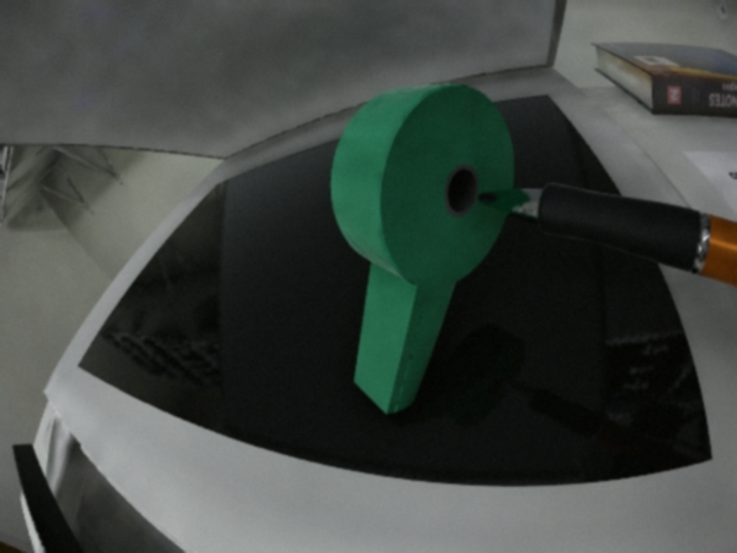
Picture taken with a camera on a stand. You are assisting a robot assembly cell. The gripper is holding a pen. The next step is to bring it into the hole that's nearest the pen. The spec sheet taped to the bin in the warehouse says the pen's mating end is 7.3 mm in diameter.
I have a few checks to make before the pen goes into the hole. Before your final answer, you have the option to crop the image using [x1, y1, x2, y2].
[400, 110, 570, 280]
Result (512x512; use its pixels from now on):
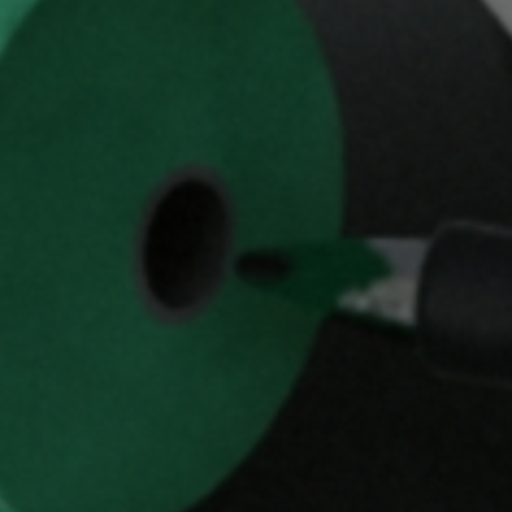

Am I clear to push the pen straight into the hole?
Not yet. Swing the pen's rear end 6 degrees toward the bottom of the picture and 3 degrees toward the viewer, pivoting on its leading end. Move the pen 0.5 cm toward the viewer. Then slide it straight in.

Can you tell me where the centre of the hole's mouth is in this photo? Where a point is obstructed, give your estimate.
[187, 245]

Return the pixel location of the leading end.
[241, 265]

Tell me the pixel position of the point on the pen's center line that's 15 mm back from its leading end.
[403, 290]

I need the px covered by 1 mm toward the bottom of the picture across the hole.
11.9

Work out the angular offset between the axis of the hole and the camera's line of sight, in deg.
53

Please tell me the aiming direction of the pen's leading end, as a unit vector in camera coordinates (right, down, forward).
[-0.65, -0.25, 0.72]

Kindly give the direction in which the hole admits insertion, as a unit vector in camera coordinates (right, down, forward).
[-0.58, -0.36, 0.73]

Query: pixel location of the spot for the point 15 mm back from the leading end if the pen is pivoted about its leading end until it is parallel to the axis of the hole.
[394, 309]

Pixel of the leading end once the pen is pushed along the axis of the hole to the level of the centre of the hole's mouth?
[219, 260]
